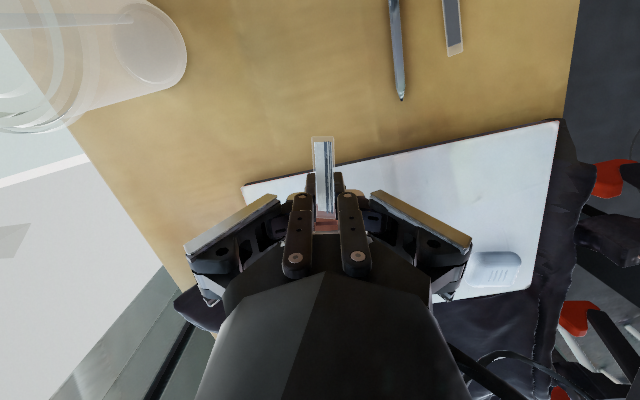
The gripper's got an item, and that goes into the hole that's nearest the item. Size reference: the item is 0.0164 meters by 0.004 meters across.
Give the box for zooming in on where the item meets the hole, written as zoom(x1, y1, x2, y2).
zoom(260, 150, 370, 260)
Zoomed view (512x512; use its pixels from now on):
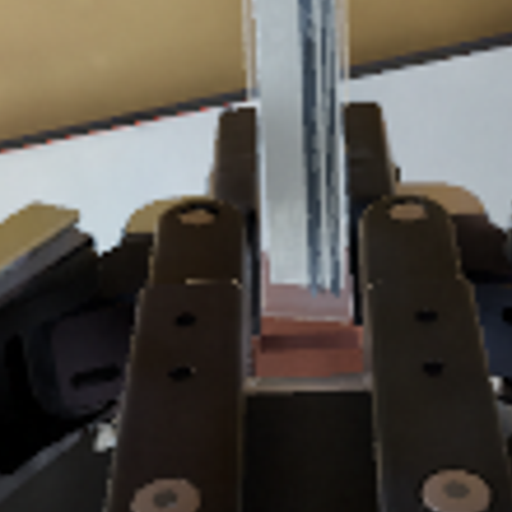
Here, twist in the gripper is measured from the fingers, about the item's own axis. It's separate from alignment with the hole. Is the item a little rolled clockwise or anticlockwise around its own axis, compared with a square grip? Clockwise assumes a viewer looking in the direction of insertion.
clockwise
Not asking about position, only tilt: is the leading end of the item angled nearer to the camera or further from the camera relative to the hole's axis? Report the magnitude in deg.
1 degree nearer
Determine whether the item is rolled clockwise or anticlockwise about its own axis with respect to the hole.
clockwise
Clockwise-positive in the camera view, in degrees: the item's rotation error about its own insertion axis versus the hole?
12°
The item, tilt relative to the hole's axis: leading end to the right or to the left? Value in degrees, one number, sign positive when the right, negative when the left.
0
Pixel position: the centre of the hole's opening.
(309, 341)
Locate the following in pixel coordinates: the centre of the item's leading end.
(307, 315)
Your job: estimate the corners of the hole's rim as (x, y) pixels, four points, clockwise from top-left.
(258, 334), (359, 331), (361, 348), (258, 352)
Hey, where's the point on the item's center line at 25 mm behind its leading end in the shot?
(302, 187)
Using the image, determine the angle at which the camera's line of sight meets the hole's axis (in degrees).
59
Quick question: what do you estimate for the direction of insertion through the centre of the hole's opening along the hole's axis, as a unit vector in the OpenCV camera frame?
[0.04, 0.90, 0.44]
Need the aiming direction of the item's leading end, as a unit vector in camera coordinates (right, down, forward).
[0.05, 0.90, 0.43]
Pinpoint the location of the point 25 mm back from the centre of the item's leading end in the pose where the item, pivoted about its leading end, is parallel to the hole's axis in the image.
(302, 188)
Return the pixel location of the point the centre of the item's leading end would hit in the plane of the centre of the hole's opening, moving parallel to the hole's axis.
(308, 335)
